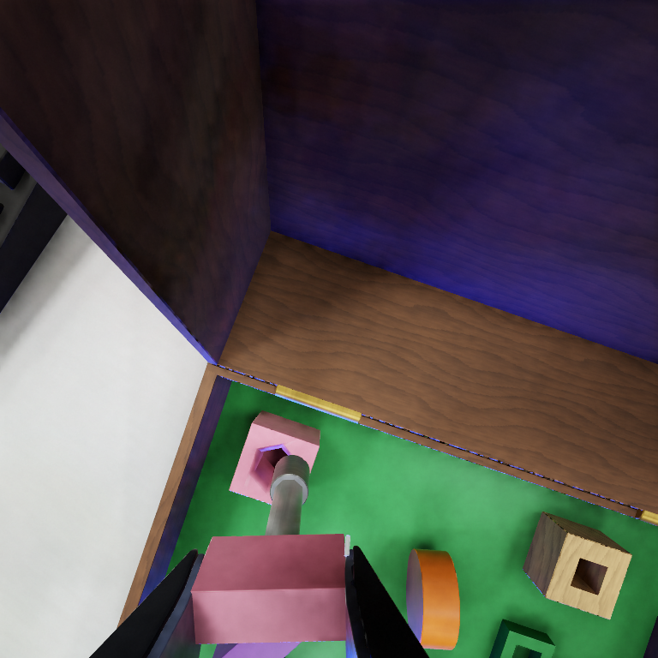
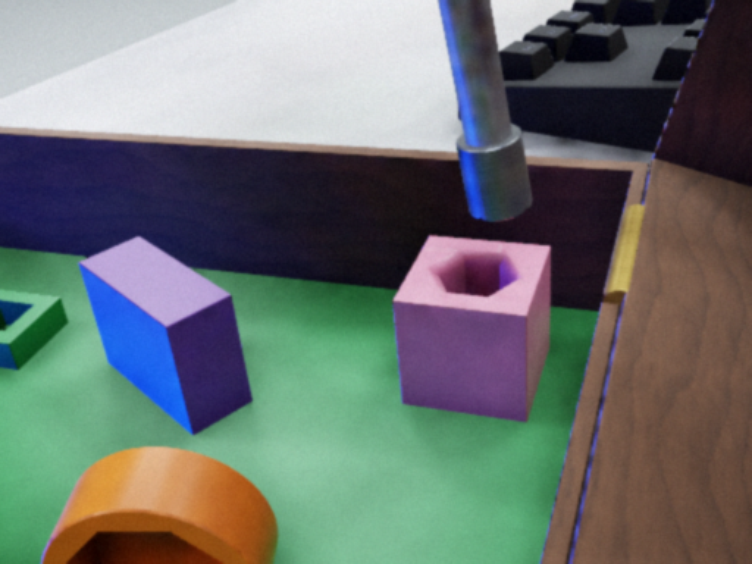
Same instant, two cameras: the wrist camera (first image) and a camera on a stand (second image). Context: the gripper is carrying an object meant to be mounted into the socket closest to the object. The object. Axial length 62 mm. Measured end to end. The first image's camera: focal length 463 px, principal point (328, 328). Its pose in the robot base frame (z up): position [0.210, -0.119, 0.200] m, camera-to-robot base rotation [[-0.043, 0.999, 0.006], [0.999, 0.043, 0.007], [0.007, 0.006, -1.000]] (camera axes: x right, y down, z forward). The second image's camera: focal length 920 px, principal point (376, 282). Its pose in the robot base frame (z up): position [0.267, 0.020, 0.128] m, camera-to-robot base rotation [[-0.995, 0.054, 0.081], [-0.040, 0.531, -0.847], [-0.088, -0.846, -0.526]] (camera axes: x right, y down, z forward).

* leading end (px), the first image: (292, 471)
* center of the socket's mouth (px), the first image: (274, 468)
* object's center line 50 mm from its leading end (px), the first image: (276, 574)
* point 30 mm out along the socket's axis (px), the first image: (263, 499)
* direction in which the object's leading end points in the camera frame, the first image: [-0.01, -0.14, 0.99]
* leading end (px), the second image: (500, 206)
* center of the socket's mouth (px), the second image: (473, 272)
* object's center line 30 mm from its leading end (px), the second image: (472, 46)
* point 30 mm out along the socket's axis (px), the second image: (468, 130)
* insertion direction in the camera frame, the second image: [0.09, 0.85, 0.53]
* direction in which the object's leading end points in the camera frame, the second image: [0.23, 0.83, 0.52]
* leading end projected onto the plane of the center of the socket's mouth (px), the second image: (502, 291)
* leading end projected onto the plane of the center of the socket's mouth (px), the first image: (295, 455)
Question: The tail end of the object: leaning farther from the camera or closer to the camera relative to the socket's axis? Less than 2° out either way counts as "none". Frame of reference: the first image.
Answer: farther
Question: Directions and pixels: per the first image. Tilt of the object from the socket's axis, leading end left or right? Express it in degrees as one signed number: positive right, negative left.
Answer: -2
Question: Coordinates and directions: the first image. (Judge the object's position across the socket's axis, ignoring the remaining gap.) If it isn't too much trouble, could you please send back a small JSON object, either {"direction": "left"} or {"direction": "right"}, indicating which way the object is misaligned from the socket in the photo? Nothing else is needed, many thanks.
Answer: {"direction": "right"}
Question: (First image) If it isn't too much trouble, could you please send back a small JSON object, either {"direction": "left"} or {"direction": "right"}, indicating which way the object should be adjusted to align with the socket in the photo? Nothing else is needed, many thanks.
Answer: {"direction": "left"}
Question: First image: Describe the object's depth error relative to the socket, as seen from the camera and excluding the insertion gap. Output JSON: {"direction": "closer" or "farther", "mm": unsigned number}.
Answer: {"direction": "closer", "mm": 7}
